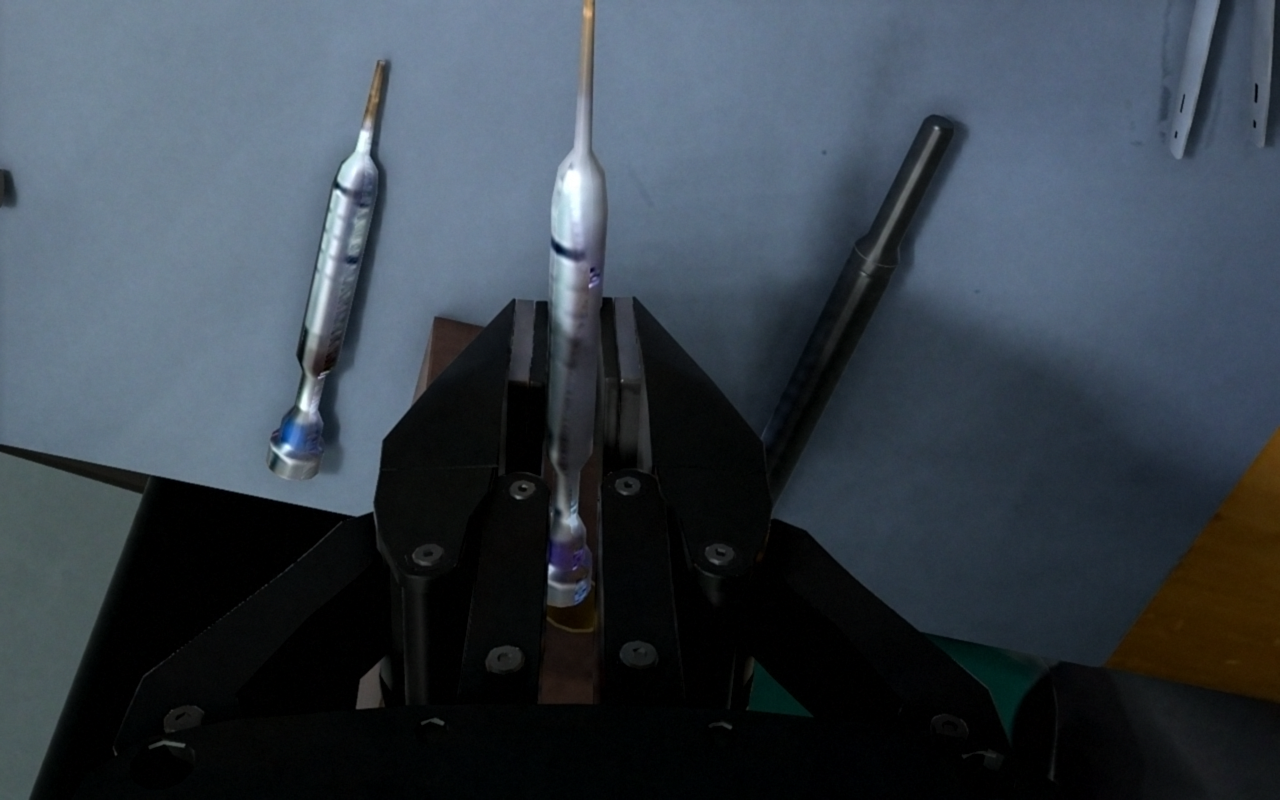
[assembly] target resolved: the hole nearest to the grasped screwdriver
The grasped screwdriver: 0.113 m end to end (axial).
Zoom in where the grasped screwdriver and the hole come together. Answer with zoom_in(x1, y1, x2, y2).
zoom_in(440, 430, 680, 670)
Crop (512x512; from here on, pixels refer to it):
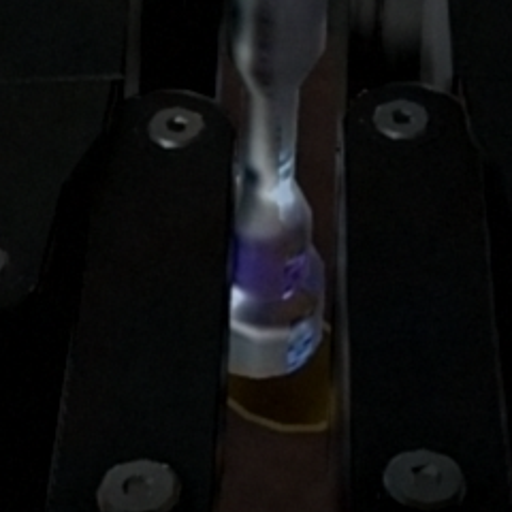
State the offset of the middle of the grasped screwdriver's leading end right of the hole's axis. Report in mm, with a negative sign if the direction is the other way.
-3.0
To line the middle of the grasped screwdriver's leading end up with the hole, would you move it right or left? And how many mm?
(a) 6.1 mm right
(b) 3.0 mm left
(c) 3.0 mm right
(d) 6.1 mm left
c
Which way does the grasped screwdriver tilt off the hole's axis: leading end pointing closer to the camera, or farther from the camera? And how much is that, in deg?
farther, 9.0°
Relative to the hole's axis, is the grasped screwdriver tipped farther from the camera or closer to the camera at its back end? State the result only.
closer
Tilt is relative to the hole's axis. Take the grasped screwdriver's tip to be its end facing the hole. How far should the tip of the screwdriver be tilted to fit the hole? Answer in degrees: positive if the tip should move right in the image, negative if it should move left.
-11.5°
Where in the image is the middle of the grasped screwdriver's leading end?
(258, 327)
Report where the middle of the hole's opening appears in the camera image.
(282, 365)
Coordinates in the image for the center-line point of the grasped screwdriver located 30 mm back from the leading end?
(269, 76)
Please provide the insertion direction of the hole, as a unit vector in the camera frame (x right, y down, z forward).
[-0.30, 0.75, 0.59]
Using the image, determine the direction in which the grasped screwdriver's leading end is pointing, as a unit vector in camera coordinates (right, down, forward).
[-0.07, 0.72, 0.69]
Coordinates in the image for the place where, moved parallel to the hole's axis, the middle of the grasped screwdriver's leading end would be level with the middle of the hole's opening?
(246, 356)
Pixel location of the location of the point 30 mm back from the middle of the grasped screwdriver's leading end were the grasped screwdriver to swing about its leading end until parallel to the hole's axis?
(361, 60)
